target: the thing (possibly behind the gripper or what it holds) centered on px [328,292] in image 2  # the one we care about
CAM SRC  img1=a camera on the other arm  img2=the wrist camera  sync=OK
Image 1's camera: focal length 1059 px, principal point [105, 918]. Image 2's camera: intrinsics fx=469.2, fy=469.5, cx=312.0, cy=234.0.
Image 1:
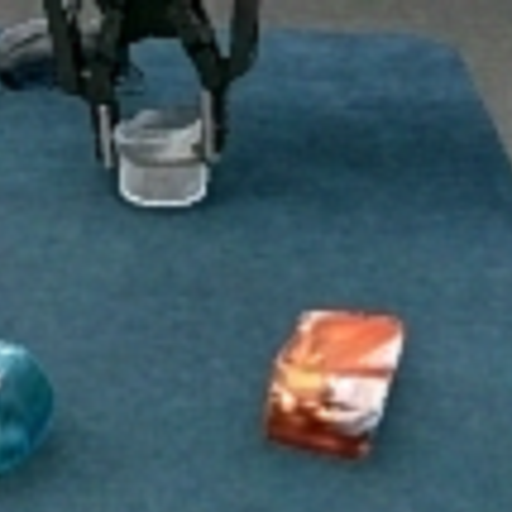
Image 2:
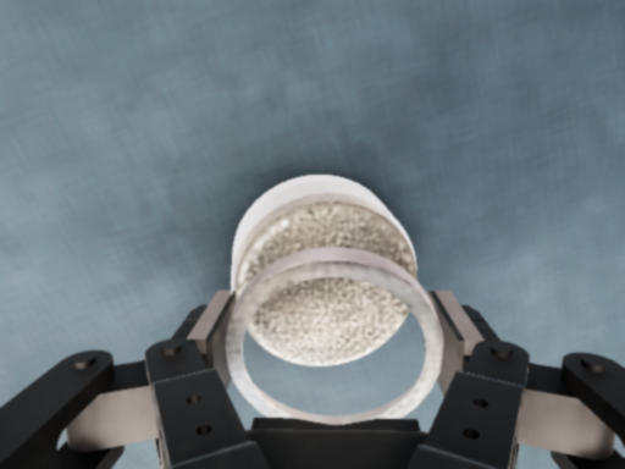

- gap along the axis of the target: 7 mm
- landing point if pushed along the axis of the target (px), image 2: [329, 328]
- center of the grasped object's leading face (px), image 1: [160, 137]

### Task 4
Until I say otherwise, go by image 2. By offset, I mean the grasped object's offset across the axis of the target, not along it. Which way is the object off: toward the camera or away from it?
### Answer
Away from the camera, 12 mm.

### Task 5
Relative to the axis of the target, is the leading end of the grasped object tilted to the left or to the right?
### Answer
right

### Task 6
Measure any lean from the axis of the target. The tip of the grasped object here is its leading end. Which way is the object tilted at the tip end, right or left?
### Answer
Right
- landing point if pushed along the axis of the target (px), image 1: [160, 149]
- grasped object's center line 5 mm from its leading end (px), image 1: [159, 128]
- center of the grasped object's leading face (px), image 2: [333, 340]
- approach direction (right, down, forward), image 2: [-0.13, -0.37, 0.92]
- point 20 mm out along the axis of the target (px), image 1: [166, 106]
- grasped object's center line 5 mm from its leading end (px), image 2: [333, 350]
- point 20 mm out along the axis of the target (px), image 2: [340, 329]
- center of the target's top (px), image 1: [165, 142]

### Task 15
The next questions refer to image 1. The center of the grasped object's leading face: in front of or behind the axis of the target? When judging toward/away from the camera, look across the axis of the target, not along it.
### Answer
in front
